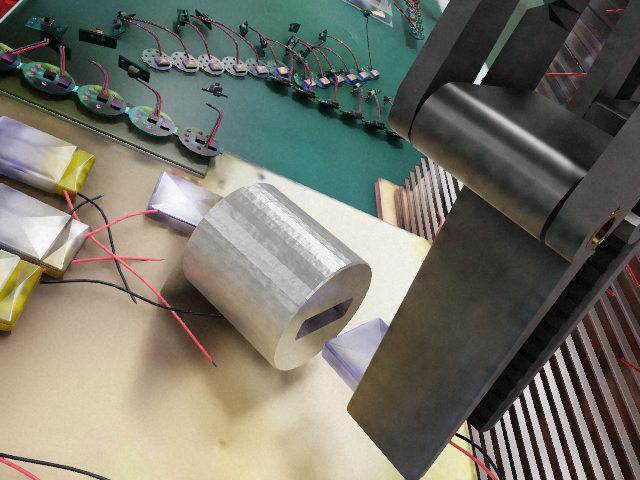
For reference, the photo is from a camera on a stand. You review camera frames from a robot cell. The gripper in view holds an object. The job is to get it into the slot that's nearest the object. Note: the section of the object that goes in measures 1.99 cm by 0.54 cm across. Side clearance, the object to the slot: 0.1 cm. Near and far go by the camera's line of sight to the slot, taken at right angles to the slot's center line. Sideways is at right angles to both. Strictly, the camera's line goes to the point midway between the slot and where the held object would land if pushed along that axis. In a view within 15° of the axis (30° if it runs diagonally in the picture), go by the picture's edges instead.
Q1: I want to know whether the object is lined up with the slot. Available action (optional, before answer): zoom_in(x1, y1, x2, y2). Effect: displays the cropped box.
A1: zoom_in(250, 170, 560, 480)
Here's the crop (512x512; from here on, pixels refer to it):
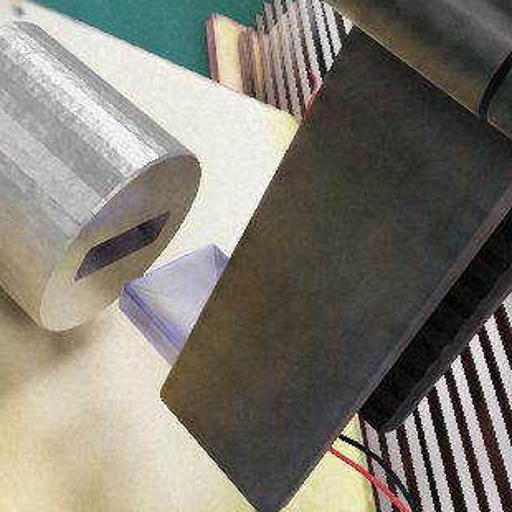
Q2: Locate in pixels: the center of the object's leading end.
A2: (165, 271)
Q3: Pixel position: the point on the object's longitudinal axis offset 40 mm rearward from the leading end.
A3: (354, 472)
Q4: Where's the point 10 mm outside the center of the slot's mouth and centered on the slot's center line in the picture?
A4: (169, 285)
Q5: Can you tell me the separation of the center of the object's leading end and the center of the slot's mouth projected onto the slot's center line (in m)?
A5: 0.0082 m
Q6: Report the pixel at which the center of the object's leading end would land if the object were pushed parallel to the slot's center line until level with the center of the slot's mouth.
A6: (128, 237)
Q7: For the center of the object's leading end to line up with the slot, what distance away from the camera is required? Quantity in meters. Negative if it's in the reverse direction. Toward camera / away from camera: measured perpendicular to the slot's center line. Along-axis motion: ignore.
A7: 0.0009
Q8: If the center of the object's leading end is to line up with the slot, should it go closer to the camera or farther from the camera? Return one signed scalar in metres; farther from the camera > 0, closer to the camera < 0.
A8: 0.0009
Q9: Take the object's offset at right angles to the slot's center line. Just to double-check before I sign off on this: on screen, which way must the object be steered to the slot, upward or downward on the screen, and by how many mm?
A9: Downward, 1.2 mm
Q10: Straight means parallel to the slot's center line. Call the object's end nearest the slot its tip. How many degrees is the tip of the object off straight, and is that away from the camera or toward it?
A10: 6°, away from the camera
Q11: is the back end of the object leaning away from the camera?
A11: no
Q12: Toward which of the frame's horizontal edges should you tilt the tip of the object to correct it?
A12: Toward the bottom edge
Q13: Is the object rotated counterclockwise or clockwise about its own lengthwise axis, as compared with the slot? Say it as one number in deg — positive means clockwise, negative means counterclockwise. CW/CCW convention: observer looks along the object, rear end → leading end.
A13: -9
